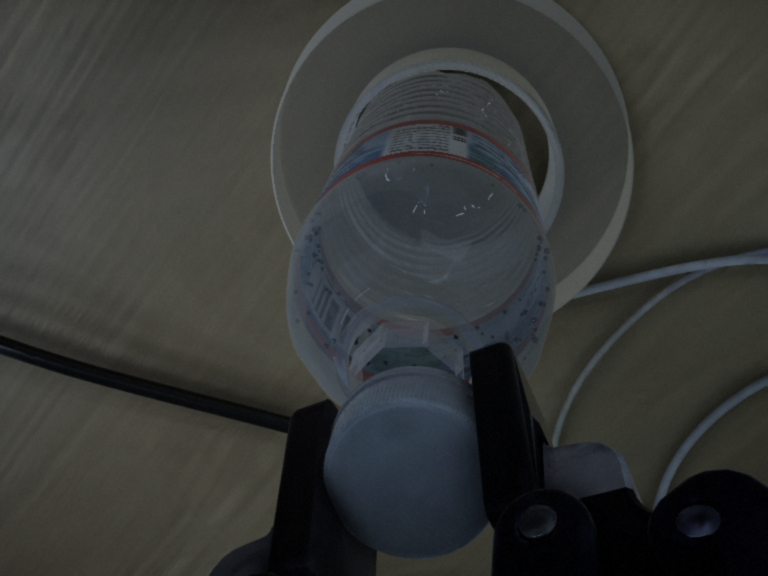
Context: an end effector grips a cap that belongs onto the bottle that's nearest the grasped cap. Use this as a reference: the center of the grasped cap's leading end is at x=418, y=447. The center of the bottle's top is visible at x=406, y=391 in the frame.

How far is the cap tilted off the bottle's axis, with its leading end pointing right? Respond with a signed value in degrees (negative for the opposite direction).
3
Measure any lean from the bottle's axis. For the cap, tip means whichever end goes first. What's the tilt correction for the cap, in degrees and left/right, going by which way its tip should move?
3° left
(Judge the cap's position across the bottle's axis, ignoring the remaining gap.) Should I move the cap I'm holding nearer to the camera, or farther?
I should move it farther.
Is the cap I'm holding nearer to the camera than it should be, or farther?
It's nearer than it should be.
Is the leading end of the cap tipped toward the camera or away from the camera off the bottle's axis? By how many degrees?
6° away
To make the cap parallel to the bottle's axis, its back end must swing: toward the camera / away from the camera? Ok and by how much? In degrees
6° away
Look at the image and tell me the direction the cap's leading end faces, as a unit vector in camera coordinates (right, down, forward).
[0.13, -0.28, 0.95]
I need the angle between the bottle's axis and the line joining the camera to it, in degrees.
29
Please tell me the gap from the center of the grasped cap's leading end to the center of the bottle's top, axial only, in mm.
25.7
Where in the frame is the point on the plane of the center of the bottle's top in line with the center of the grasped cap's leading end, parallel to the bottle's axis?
x=425, y=373
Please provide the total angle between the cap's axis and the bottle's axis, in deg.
7
